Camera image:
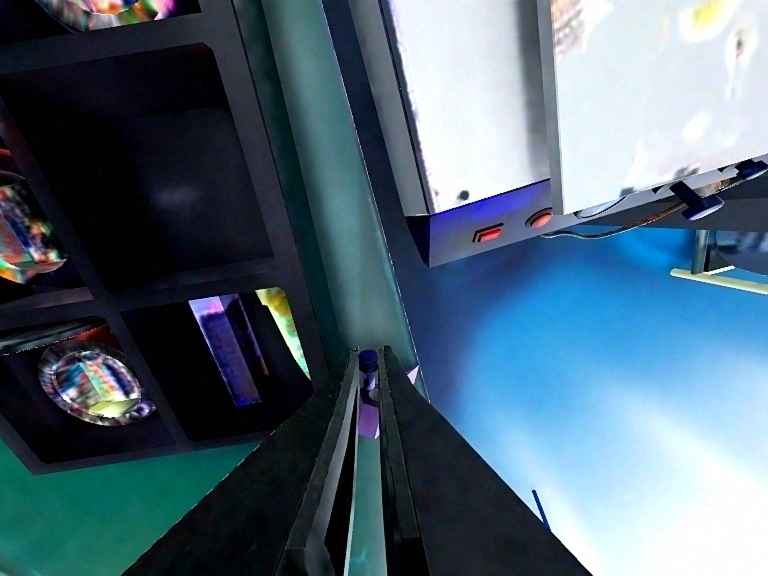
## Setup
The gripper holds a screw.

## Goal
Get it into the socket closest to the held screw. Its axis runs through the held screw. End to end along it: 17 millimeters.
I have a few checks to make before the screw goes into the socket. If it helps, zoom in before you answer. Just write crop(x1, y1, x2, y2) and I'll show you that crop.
crop(310, 340, 410, 440)
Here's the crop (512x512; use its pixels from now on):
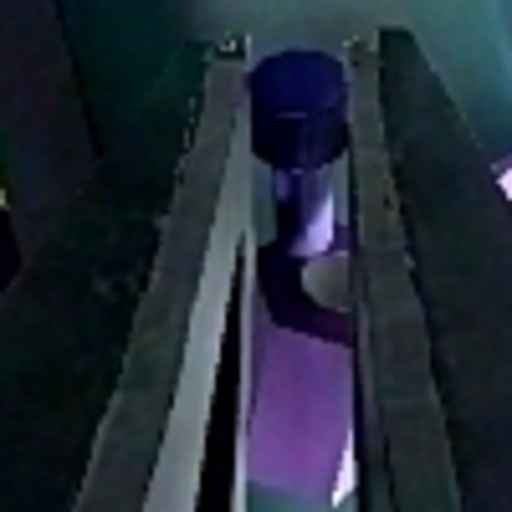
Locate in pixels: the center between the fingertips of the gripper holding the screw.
[299, 96]
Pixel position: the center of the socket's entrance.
[338, 279]
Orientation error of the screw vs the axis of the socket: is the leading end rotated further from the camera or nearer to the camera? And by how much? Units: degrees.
6 degrees further
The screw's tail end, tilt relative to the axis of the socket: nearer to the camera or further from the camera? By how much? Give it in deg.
6 degrees nearer
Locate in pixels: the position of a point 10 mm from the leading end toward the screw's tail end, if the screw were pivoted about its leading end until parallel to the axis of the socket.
[324, 142]
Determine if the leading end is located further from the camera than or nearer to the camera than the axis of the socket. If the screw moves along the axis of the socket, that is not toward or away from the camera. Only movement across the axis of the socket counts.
further
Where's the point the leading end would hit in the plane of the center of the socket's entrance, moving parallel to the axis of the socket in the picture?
[299, 260]
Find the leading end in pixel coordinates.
[303, 239]
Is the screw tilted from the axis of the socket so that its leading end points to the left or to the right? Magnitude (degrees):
10 degrees right
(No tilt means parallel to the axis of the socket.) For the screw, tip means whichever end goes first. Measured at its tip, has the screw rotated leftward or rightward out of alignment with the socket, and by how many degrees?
Rightward, 10°
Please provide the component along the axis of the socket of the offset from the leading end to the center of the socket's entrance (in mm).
2.2
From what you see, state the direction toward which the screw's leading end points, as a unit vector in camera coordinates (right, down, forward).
[0.00, 0.93, 0.38]
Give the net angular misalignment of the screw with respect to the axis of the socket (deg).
12
